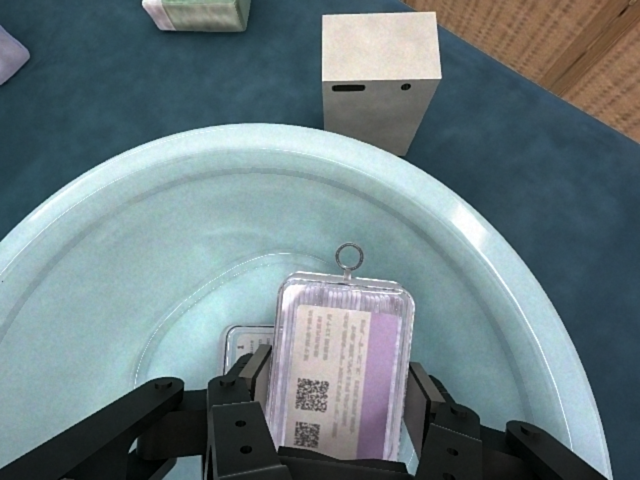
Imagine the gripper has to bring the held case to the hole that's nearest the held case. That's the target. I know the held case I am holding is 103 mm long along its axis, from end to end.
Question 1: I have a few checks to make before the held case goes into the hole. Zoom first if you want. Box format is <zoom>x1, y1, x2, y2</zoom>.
<zoom>110, 30, 490, 410</zoom>
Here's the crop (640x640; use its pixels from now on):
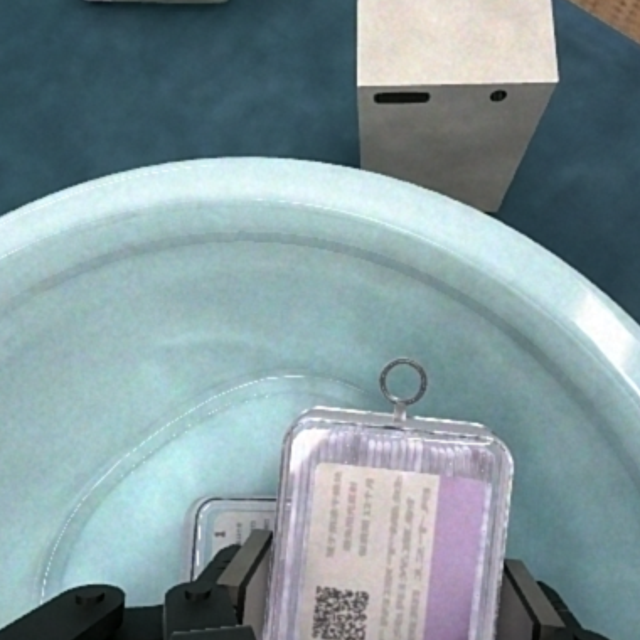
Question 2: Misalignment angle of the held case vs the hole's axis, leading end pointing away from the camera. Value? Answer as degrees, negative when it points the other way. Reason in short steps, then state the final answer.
If it were straight, the held case would be seen about 77° from end-on
It's seen about 91° from end-on
Its back end leans 91 - 77 = 14° away from the camera, so its leading end points towards the camera
Final answer: -14
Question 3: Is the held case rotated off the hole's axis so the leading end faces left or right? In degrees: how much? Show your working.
Leading end at x=405, y=357
50 mm back along its center line: x=386, y=548
If it were straight, that would be at x=408, y=563
The difference has a component of 23.0 px left
At about 4.03 px/mm, that's 23.0 / 4.03 = 5.7 mm
Its back end leans asin(5.7 / 50) = 7° that way, so its leading end points right
Final answer: right, 7 degrees
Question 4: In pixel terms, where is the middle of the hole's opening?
x=401, y=97
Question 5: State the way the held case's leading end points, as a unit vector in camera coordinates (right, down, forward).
[0.10, -0.99, -0.02]
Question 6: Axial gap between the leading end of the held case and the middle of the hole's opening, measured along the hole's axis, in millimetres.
77.2 mm
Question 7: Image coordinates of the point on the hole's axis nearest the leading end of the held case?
x=405, y=357
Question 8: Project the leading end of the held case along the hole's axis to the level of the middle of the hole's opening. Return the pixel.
x=402, y=99
